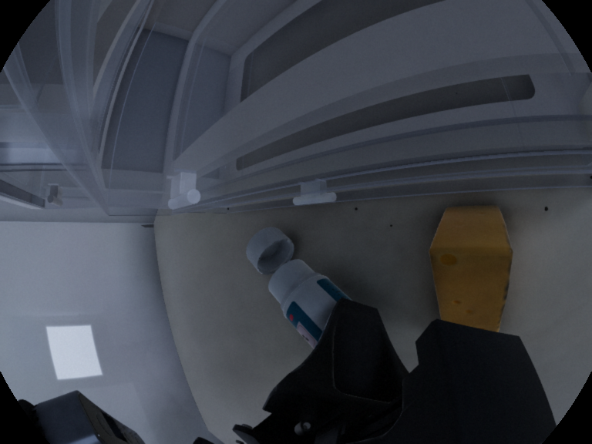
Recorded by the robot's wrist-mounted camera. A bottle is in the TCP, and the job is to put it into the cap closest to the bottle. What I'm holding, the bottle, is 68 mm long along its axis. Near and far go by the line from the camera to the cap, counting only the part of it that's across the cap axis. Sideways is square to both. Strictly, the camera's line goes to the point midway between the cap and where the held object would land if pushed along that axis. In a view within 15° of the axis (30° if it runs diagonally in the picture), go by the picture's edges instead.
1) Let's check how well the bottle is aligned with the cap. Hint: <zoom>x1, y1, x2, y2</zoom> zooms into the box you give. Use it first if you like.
<zoom>210, 190, 380, 360</zoom>
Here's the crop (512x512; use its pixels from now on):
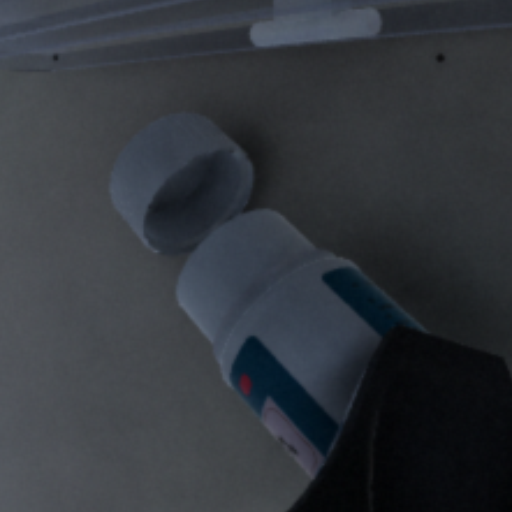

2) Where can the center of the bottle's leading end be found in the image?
(233, 263)

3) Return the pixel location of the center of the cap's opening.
(200, 204)

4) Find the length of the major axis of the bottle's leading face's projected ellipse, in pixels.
135 px

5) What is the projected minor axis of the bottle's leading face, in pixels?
69 px

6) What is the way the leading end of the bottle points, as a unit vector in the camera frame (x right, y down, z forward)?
[-0.61, -0.49, 0.62]

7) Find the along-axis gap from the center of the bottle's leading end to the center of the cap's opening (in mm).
26.1 mm

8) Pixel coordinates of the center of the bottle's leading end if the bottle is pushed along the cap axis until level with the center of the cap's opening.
(171, 196)

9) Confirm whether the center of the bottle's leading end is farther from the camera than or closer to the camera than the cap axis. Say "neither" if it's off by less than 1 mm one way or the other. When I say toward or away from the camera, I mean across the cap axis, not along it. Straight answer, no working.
Closer

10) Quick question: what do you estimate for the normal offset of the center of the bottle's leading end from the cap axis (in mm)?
11.7 mm
